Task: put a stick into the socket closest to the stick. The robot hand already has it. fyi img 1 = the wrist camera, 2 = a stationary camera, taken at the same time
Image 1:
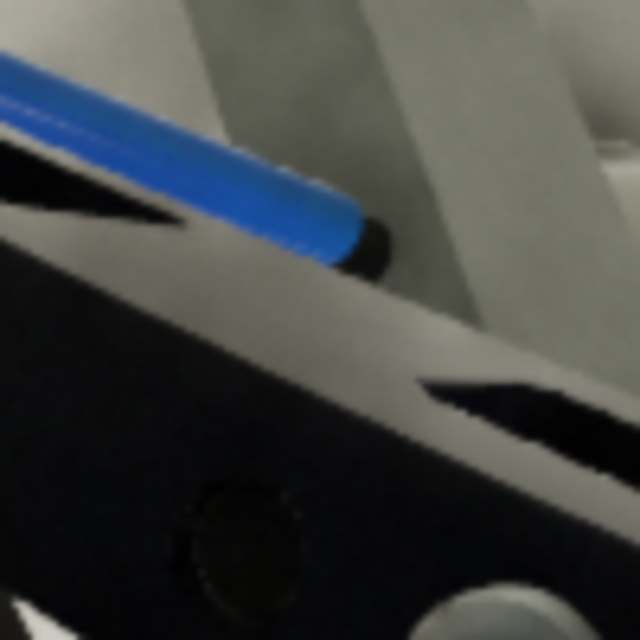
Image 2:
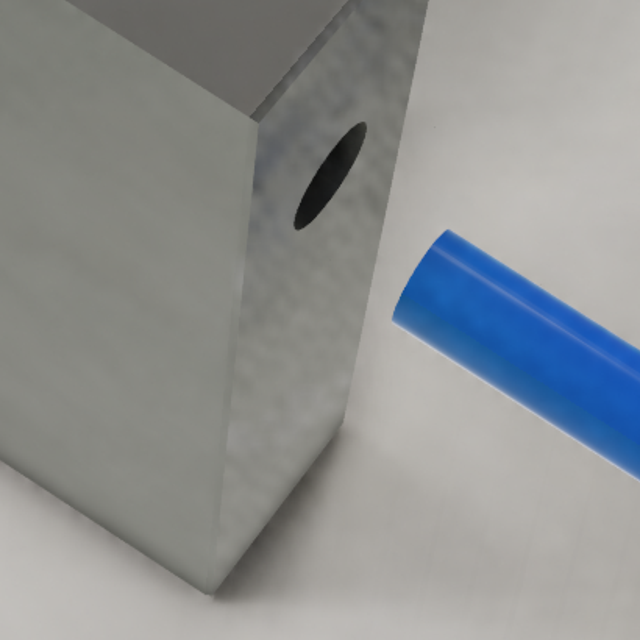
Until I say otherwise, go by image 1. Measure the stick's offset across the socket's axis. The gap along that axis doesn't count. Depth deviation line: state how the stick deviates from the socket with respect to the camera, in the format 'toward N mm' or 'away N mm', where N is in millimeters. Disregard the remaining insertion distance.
toward 3.6 mm
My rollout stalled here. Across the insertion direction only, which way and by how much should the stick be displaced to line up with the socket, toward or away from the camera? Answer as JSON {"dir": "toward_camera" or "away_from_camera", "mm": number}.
{"dir": "away_from_camera", "mm": 3.6}
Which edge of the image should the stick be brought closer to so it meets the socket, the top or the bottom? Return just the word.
bottom
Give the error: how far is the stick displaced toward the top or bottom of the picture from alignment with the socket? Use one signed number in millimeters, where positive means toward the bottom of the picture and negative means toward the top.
-1.8 mm
